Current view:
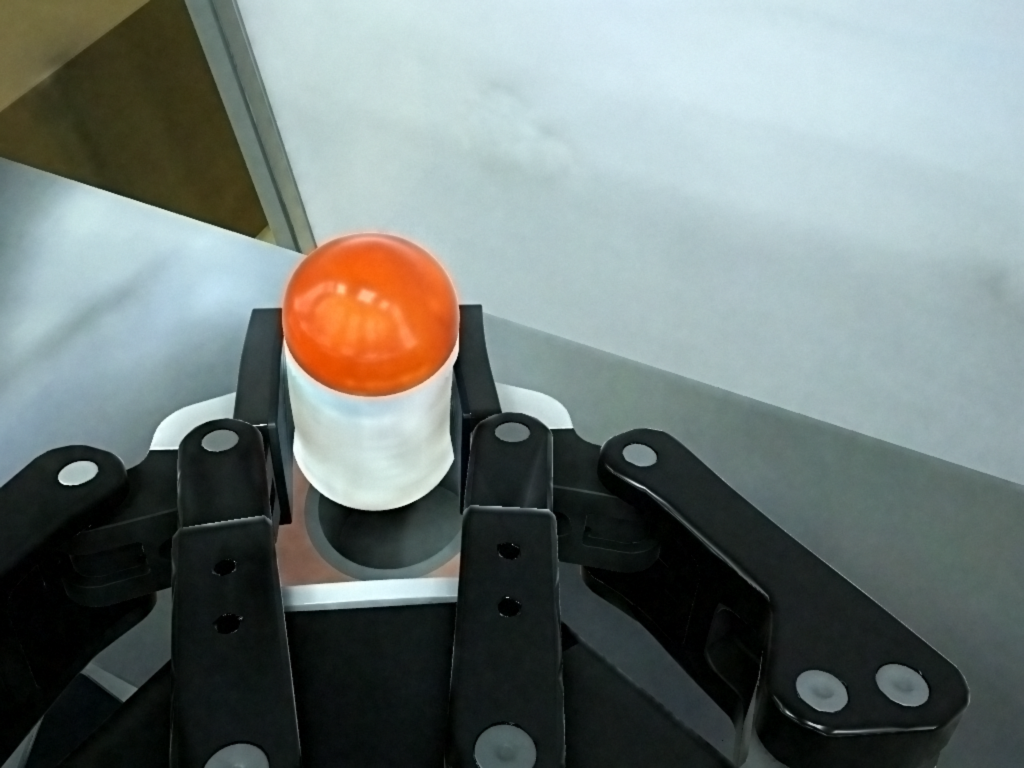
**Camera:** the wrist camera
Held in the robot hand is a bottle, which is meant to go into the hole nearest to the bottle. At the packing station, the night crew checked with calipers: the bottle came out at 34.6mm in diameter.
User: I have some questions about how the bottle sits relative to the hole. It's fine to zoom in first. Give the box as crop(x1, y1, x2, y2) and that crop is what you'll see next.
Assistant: crop(120, 20, 680, 580)
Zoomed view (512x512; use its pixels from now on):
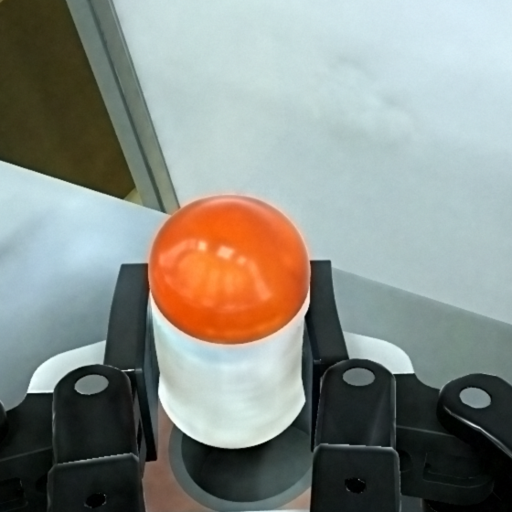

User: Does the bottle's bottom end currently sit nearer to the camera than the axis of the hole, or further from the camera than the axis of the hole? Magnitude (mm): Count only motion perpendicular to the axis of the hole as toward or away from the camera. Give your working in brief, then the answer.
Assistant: Bottom at (234, 380), hole at (250, 437)
Gap along the axis ≈ 23.2 mm
Pushed straight in, it lands at (250, 431)
Its miss has a component of 6.3 px further from the camera
Scale that way ≈ 3.38 px/mm
Offset = 6.3 / 3.38 = 1.9 mm
Answer: Further, 1.9 mm

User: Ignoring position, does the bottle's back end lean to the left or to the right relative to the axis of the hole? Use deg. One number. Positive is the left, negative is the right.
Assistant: -6

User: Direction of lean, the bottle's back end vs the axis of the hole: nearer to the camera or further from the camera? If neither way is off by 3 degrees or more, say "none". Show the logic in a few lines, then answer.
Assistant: Bottom at (234, 380)
50 mm back along its center line: (230, 261)
If it were straight, that would be at (187, 229)
The difference has a component of 38.1 px nearer to the camera
At about 3.97 px/mm, that's 38.1 / 3.97 = 9.6 mm
Its back end leans asin(9.6 / 50) = 11° that way, so its bottom points further from the camera
Answer: Nearer
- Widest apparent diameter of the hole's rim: 142 px
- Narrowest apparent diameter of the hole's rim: 119 px
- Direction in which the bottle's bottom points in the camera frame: [-0.11, 0.48, 0.87]
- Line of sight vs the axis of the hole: 31 degrees
